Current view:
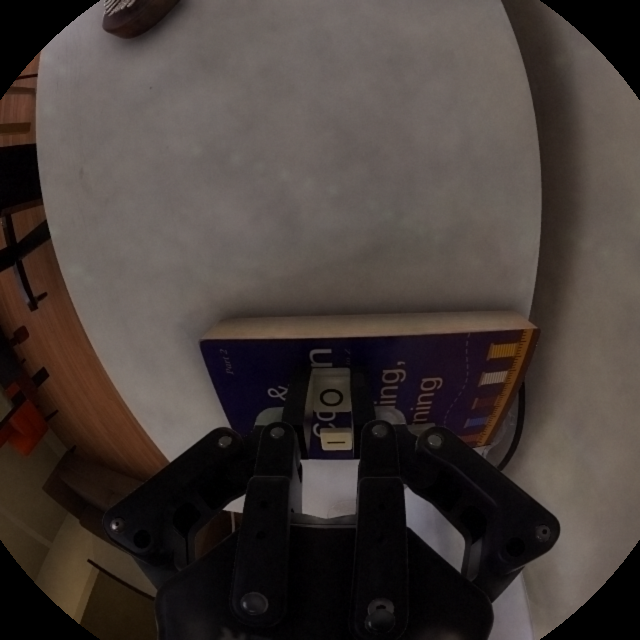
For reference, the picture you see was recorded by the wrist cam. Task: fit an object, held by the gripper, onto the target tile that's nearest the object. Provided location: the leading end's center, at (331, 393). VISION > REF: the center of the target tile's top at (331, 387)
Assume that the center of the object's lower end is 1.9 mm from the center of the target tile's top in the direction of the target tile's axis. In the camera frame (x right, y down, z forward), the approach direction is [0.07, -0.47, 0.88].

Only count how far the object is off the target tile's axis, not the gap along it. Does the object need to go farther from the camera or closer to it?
Closer to the camera, by 2.0 mm.
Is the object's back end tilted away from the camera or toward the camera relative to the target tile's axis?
toward
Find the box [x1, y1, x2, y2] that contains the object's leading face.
[311, 376, 350, 408]
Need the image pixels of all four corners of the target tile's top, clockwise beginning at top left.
(310, 373), (350, 372), (350, 400), (314, 401)
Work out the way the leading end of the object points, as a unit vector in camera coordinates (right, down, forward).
[0.07, -0.31, 0.95]
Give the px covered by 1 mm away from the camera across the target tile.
1.4
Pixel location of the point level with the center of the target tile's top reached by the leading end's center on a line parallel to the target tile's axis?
(331, 390)
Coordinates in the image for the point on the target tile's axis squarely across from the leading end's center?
(331, 390)
